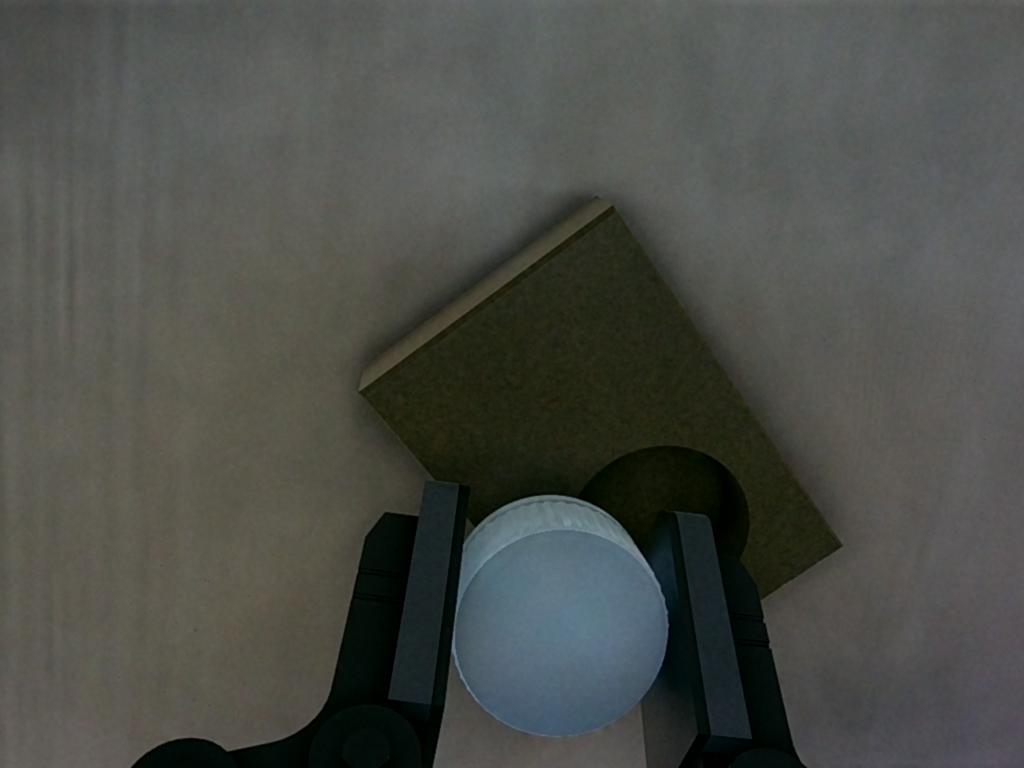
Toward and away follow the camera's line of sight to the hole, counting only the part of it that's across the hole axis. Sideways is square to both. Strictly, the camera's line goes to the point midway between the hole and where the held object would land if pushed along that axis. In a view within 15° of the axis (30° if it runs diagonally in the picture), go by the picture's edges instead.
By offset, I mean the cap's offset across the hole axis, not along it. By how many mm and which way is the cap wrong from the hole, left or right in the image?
20.5 mm left
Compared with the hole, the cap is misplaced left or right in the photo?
Left
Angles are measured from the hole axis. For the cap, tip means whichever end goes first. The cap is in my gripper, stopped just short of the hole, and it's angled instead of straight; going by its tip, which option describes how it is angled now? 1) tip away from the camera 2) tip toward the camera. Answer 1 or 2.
1
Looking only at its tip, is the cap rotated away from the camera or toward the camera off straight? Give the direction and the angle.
Away from the camera, 12°
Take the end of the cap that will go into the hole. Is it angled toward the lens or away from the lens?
Away from the lens
